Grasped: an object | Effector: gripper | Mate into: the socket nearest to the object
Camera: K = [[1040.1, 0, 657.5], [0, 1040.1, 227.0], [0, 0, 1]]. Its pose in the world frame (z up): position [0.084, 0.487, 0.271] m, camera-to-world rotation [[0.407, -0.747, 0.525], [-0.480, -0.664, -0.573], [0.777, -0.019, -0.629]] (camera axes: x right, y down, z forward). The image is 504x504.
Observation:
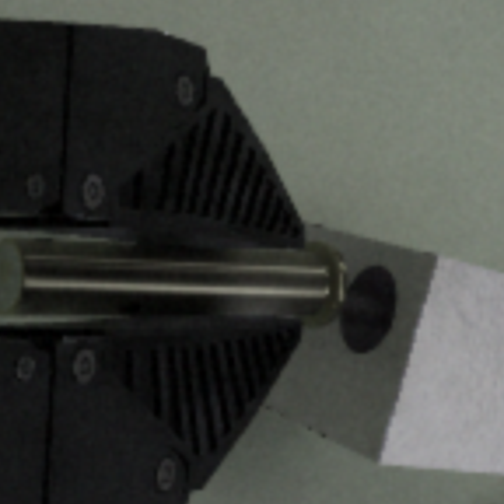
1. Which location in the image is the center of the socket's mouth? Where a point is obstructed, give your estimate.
(368, 309)
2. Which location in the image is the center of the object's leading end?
(320, 284)
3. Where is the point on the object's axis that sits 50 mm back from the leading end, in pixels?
(85, 278)
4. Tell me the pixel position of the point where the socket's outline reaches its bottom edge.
(356, 353)
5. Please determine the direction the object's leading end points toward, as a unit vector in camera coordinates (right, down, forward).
[0.56, 0.06, 0.82]
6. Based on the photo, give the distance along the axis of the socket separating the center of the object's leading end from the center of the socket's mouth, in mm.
10.4 mm
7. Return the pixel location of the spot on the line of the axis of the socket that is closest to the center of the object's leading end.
(327, 300)
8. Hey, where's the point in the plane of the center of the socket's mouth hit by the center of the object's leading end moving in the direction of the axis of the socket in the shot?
(360, 293)
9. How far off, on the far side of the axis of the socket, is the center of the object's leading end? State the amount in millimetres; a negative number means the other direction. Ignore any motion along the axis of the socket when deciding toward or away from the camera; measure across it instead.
4.1
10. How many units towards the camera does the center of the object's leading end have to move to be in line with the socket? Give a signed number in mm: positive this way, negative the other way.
4.1
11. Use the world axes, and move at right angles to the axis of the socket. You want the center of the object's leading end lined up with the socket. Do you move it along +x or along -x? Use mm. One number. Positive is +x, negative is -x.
-3.0
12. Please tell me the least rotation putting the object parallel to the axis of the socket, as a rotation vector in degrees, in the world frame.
[-4, -2, -10]
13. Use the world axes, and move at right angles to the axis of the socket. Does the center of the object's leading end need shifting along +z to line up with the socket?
Yes
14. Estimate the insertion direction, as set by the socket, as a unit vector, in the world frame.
[0.47, -0.88, 0.00]
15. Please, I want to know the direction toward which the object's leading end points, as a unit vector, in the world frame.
[0.61, -0.79, -0.08]
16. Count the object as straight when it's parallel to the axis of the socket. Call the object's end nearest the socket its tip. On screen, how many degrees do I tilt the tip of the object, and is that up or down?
9.5°, down
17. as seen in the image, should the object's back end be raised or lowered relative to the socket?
it should be raised.
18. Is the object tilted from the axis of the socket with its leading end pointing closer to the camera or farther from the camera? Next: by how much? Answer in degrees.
Farther, 5.8°
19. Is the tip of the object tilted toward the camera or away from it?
away
